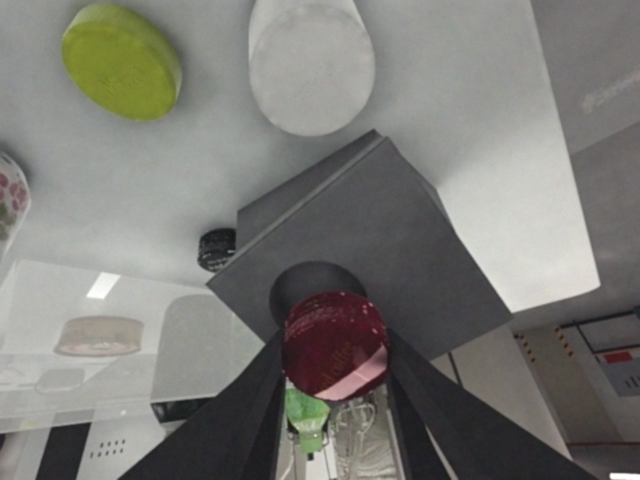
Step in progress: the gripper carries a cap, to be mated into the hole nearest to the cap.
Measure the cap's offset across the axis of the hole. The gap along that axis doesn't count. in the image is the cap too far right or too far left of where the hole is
too far right
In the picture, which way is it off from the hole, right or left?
right
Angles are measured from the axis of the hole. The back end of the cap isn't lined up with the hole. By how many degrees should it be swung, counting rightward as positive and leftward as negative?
-5°
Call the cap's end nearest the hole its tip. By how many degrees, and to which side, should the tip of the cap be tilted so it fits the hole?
5° to the right
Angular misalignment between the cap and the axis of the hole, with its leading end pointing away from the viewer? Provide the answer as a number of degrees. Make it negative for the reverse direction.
-2
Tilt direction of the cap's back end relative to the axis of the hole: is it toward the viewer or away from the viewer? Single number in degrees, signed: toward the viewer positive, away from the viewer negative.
-2
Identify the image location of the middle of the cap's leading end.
[334, 329]
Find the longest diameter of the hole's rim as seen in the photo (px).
100 px
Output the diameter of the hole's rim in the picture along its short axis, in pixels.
85 px
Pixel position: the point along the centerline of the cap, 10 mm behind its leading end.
[335, 348]
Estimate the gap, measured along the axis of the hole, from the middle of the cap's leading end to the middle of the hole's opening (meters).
0.012 m
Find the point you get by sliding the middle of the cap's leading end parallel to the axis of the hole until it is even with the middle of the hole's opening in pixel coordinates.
[335, 312]
